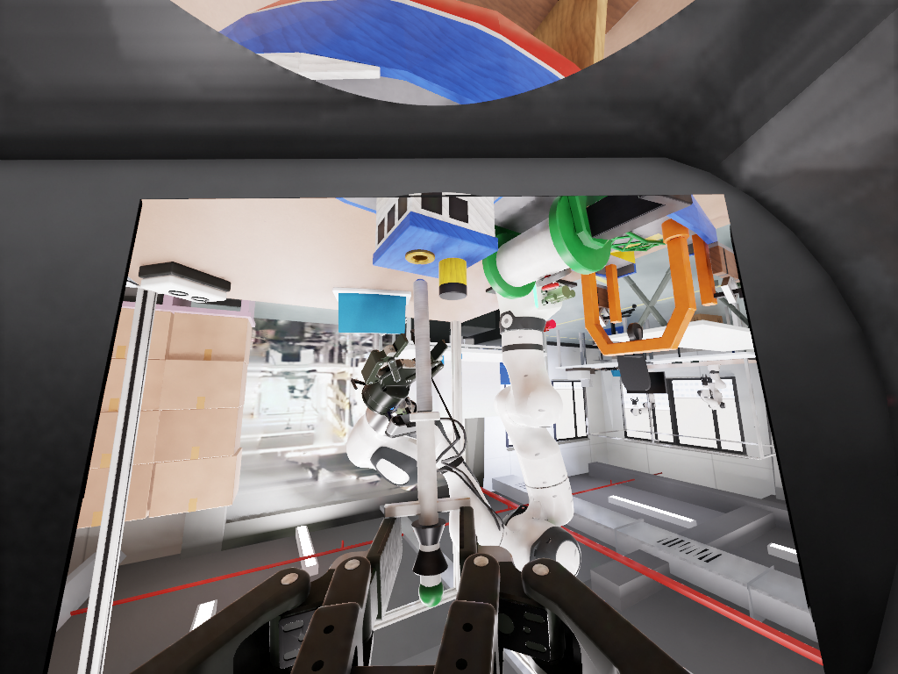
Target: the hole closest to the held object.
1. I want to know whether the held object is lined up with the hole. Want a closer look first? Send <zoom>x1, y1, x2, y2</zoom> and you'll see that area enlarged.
<zoom>370, 220, 470, 320</zoom>
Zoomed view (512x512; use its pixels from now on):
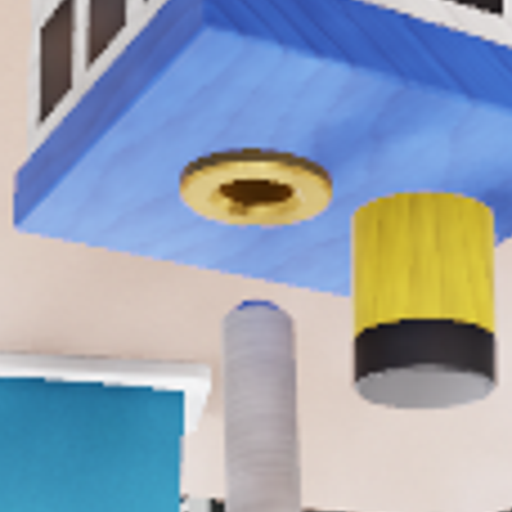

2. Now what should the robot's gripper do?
Swing the held object's tail end 2° to the left and 6° further from the camera, pivoting on its leading end. Move the held object 1.5 mm further from the camera. Then guide it straight in.
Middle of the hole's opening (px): [256, 198]
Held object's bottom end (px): [257, 308]
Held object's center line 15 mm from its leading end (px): [261, 436]
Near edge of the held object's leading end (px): [257, 292]
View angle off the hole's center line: 67°
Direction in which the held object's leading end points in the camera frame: [-0.06, -0.96, 0.26]
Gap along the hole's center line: 13.3 mm
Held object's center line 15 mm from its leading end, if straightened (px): [256, 441]
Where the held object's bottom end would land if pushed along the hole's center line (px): [257, 192]
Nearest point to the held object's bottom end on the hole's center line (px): [255, 312]
